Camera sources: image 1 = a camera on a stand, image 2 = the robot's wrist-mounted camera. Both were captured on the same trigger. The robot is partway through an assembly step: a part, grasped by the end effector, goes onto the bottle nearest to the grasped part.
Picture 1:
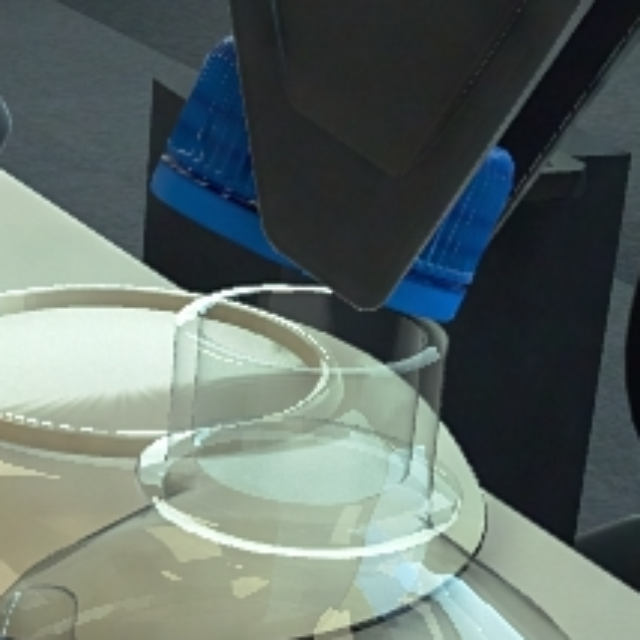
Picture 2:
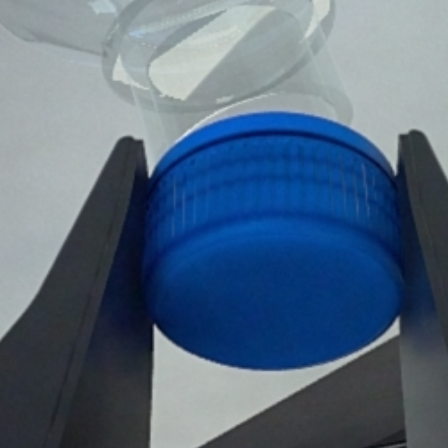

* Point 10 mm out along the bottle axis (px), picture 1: (320, 228)
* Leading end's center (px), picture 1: (300, 251)
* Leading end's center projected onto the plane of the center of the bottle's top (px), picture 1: (294, 323)
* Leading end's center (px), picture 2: (272, 200)
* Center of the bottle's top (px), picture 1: (311, 326)

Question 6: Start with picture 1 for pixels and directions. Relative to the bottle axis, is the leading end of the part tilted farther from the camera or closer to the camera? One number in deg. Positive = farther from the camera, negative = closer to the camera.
-11

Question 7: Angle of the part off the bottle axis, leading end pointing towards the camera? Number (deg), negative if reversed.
11
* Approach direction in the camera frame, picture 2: [-0.29, -0.87, 0.39]
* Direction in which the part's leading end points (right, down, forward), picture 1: [-0.39, 0.90, 0.21]

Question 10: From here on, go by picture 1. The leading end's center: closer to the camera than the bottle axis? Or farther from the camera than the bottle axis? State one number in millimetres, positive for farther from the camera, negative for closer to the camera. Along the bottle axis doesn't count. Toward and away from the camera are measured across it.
0.6
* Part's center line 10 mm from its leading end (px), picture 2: (274, 263)

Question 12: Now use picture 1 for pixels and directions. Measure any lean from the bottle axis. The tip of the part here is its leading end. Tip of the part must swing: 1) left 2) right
2

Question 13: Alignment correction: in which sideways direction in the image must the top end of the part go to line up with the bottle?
Left
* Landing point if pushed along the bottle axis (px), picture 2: (255, 152)
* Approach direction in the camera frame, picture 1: [-0.05, 0.92, 0.38]
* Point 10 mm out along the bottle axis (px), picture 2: (279, 213)
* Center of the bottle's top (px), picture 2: (255, 145)

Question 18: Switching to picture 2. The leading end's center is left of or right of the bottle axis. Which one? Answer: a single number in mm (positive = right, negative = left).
-0.4

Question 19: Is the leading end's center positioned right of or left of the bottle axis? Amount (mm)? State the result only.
0.4 mm left

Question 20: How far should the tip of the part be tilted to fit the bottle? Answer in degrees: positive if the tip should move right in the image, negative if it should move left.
-13°

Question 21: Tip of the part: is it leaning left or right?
Right.
